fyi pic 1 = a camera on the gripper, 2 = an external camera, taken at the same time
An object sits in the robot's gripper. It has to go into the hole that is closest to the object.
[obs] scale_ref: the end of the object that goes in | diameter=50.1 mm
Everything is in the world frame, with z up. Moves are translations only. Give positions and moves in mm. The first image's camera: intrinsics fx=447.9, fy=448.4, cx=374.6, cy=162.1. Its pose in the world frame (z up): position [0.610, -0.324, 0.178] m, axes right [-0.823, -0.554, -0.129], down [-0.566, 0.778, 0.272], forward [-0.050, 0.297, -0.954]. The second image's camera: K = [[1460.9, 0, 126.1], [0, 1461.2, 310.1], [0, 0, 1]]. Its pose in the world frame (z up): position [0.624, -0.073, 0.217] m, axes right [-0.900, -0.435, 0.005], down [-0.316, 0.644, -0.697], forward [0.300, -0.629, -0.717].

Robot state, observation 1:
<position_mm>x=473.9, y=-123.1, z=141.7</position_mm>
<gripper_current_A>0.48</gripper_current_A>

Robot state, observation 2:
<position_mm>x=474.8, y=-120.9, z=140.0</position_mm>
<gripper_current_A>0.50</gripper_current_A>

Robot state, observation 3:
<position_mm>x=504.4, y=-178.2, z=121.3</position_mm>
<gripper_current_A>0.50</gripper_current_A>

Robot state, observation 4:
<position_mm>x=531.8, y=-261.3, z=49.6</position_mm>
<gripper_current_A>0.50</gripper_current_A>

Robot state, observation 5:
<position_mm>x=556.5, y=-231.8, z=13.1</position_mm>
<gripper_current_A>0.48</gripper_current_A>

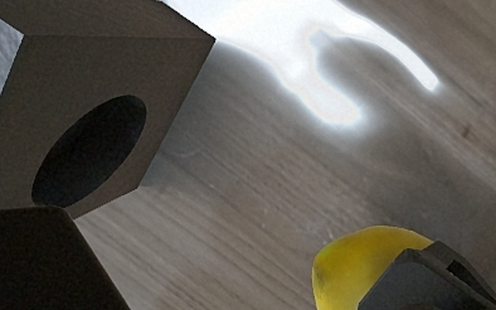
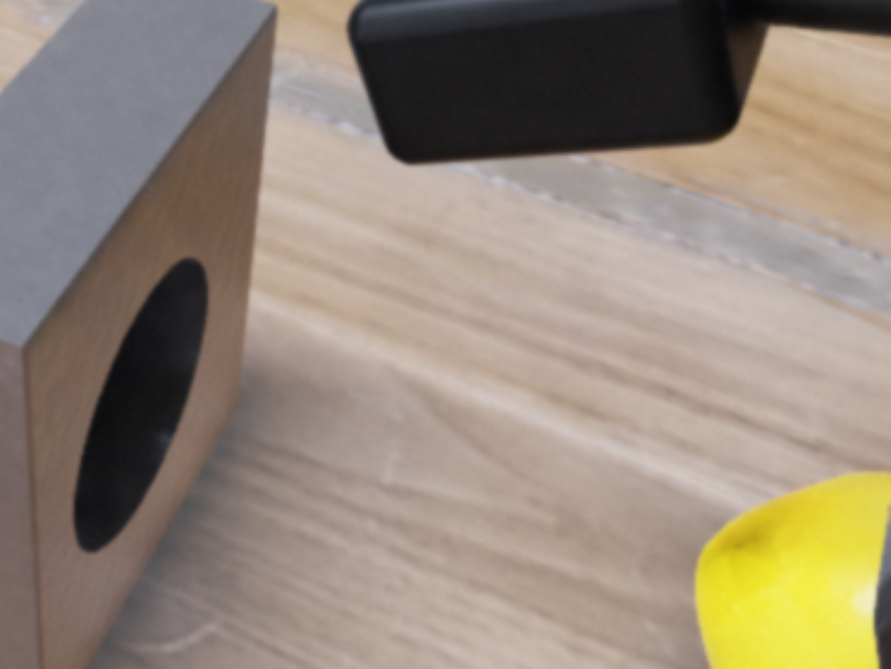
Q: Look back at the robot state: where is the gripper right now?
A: x=556.5, y=-231.8, z=13.1
